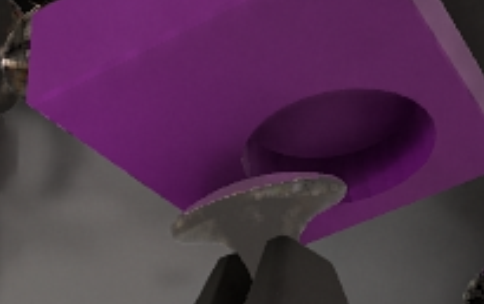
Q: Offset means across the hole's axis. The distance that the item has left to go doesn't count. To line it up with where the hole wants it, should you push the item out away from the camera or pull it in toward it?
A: Push out
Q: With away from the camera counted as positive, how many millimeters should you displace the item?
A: 1 mm
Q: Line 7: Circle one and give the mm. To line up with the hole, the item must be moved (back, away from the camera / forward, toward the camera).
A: Back, away from the camera, 1 mm
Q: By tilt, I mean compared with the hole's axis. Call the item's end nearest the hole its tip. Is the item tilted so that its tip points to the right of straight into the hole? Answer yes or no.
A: no
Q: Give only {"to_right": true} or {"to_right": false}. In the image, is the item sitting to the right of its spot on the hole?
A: {"to_right": false}
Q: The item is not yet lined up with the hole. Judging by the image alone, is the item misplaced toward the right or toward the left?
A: Toward the left
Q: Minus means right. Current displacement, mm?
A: 16 mm
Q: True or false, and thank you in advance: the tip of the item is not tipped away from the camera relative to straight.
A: True
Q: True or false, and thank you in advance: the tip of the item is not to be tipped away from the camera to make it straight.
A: False
